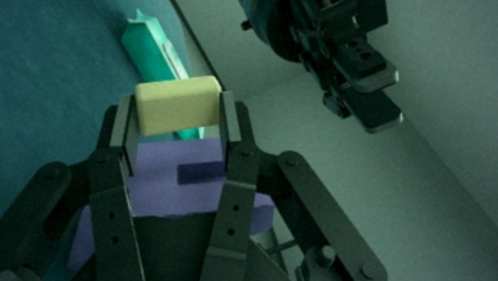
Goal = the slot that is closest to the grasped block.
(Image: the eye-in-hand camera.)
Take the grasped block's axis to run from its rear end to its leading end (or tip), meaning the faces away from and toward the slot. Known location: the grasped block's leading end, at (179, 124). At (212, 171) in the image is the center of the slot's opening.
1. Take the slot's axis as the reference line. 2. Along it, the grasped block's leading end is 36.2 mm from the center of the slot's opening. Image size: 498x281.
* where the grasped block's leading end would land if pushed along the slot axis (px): (184, 171)
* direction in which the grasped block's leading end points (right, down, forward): [-0.02, 0.82, 0.57]
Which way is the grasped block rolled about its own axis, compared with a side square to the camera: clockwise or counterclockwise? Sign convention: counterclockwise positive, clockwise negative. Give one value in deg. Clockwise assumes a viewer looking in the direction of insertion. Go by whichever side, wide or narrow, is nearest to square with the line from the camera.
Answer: 7.6
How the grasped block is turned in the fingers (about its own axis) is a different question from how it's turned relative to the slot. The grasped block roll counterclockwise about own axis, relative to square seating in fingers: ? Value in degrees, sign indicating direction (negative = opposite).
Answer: 11.1
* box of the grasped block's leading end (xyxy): [139, 112, 220, 138]
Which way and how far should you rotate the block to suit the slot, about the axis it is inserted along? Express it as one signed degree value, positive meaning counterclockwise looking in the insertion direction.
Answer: -9.7°
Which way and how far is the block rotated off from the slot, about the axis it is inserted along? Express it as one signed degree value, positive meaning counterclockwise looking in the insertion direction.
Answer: +9.7°
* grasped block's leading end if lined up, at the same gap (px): (210, 124)
